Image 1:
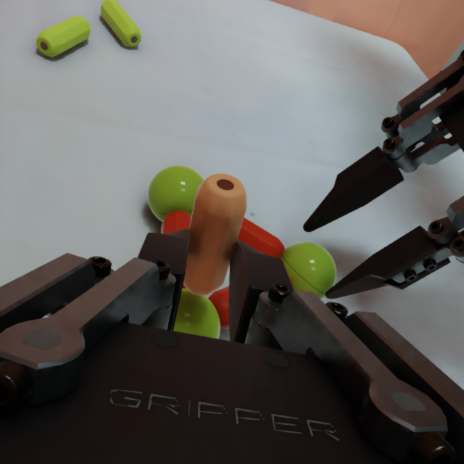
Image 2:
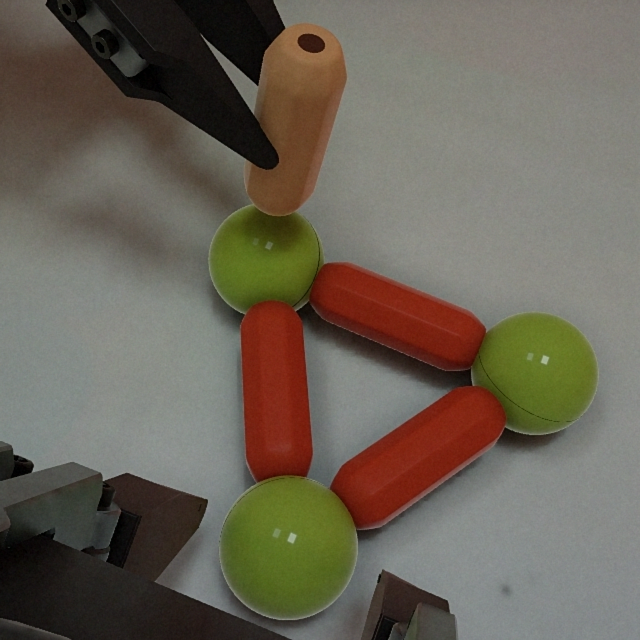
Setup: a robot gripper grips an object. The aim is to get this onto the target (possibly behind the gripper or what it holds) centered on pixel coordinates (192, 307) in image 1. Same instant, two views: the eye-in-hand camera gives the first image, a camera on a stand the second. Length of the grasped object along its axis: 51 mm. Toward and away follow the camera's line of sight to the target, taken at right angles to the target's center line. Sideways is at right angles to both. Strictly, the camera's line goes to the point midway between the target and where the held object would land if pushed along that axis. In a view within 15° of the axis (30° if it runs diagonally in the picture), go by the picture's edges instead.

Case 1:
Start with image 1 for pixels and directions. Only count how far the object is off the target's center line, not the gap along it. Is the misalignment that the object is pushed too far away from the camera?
Yes
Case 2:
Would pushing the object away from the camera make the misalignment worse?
Yes
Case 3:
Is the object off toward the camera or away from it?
away
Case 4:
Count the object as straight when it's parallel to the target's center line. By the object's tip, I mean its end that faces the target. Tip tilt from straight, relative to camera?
3° toward the camera.
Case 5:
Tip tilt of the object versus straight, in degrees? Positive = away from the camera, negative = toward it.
-3°
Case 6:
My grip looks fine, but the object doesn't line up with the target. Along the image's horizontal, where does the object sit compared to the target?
To the left of it.
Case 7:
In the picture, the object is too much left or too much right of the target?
Too much left
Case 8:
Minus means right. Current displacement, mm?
2.1 mm
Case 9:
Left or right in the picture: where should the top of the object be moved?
Right
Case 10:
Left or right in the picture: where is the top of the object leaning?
Left
